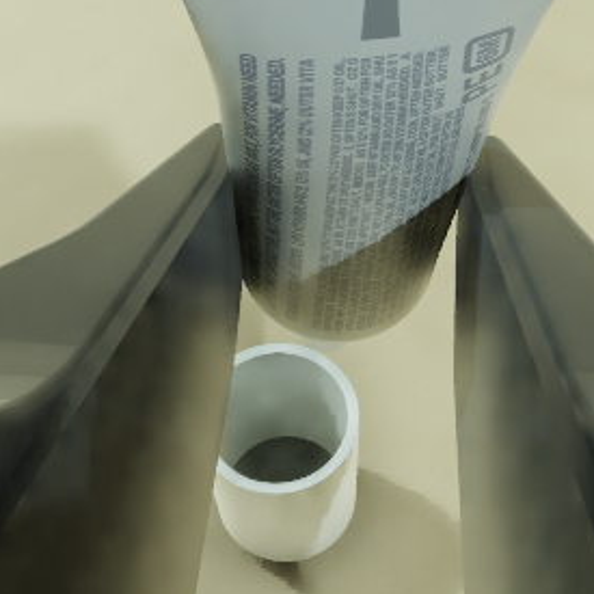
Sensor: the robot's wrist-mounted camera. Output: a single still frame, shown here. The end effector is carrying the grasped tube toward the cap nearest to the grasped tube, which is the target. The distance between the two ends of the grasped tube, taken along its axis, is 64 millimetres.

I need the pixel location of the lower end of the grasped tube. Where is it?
[326, 316]

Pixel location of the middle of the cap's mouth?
[277, 416]

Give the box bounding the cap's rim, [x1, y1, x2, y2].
[207, 353, 347, 482]

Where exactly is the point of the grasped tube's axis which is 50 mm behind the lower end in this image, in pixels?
[368, 54]

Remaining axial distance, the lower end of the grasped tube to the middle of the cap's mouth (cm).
1.47 cm

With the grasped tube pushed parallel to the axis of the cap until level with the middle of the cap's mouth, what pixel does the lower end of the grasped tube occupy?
[329, 390]

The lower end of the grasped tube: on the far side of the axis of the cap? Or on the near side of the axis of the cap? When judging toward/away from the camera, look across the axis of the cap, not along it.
far side

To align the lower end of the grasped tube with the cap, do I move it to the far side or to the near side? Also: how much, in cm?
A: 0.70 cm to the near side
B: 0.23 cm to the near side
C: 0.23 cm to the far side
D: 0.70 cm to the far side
B

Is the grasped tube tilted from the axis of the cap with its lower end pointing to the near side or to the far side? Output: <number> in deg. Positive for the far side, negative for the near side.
8

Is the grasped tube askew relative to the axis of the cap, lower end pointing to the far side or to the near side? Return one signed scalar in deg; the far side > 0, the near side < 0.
8

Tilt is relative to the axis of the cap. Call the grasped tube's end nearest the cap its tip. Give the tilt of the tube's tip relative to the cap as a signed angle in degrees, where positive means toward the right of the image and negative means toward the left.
-4°

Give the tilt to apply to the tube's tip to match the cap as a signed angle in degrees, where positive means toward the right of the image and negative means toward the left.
+4°
